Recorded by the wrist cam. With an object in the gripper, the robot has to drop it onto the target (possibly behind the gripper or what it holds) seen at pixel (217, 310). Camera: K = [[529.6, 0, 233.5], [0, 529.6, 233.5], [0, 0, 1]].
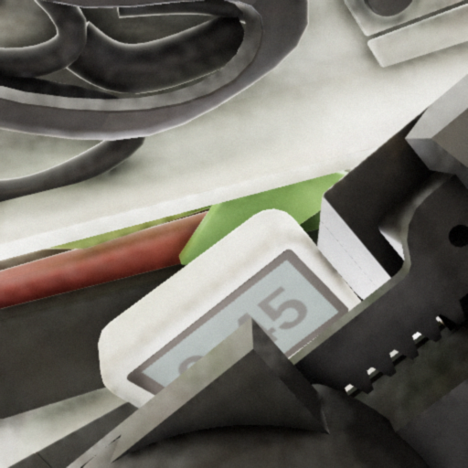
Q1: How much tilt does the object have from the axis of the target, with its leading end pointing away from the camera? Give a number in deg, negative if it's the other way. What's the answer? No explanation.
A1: +2
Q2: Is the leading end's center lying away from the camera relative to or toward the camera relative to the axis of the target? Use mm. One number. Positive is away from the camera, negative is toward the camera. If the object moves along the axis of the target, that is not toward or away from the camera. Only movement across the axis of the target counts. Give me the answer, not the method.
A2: -14
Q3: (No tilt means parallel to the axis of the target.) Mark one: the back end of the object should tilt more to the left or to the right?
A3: left
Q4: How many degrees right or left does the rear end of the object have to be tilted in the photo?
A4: 2° left.
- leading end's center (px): (229,312)
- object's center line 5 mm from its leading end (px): (233,321)
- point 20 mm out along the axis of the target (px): (230,346)
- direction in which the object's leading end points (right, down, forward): [-0.27, -0.45, 0.85]
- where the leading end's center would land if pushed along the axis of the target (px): (216,278)
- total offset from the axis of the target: 15 mm
